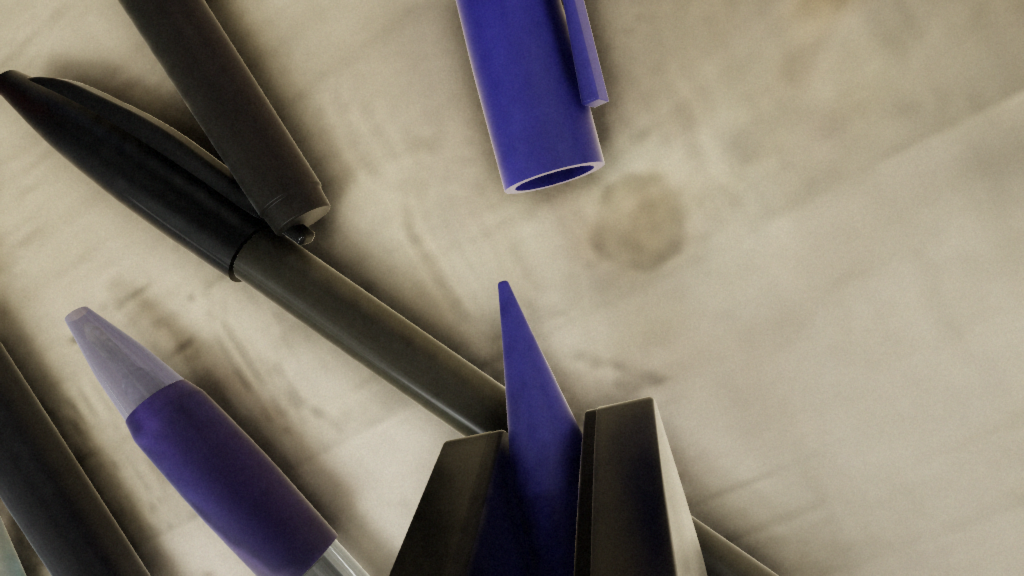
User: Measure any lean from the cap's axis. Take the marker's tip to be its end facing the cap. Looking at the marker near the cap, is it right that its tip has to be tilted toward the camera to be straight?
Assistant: Yes

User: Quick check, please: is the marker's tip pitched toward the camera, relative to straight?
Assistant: No

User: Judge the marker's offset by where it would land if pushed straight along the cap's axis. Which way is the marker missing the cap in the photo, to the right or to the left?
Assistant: It's missing it to the left.

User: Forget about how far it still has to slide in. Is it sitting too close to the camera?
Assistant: Yes
